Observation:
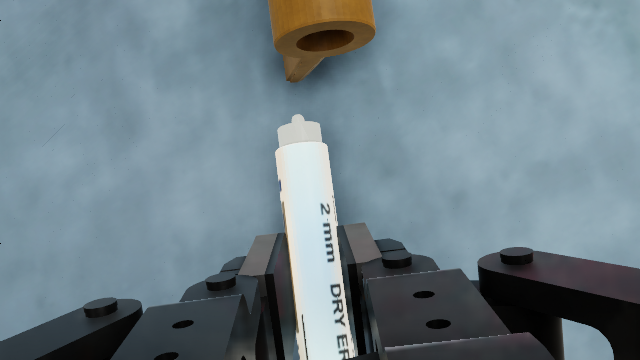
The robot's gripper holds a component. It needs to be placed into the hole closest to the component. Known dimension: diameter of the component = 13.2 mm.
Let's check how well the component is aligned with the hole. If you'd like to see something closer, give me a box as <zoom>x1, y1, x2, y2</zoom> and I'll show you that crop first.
<zoom>130, 0, 450, 320</zoom>
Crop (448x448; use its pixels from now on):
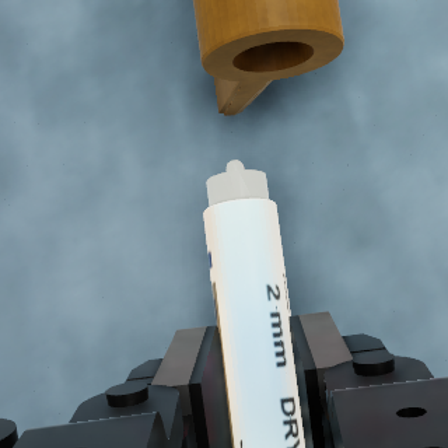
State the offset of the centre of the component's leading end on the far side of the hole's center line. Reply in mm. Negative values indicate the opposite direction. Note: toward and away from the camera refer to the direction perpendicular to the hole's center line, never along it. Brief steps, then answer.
Leading end at (234, 160), hole at (273, 57)
Gap along the axis ≈ 16.4 mm
Pushed straight in, it lands at (222, 73)
Its miss has a component of 8.2 px further from the camera
Scale that way ≈ 1.88 px/mm
Offset = 8.2 / 1.88 = 4.4 mm
=> 4.4
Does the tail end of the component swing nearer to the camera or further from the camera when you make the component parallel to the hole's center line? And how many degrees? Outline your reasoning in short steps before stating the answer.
If it were straight, the component would be seen about 77° from end-on
It's seen about 73° from end-on
Its tail end leans 77 - 73 = 4° nearer to the camera, so its leading end points further from the camera
=> further, 4°
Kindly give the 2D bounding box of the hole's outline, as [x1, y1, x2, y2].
[232, 41, 314, 72]
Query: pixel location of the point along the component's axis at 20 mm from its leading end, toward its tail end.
(247, 268)
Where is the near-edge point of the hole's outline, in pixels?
(272, 42)
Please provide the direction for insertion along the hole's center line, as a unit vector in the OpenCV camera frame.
[-0.14, -0.98, 0.12]
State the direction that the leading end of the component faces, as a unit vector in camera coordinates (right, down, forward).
[-0.12, -0.98, 0.18]
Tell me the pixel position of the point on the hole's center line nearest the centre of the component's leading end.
(286, 146)
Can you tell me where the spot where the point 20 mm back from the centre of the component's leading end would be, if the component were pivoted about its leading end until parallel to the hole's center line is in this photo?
(248, 268)
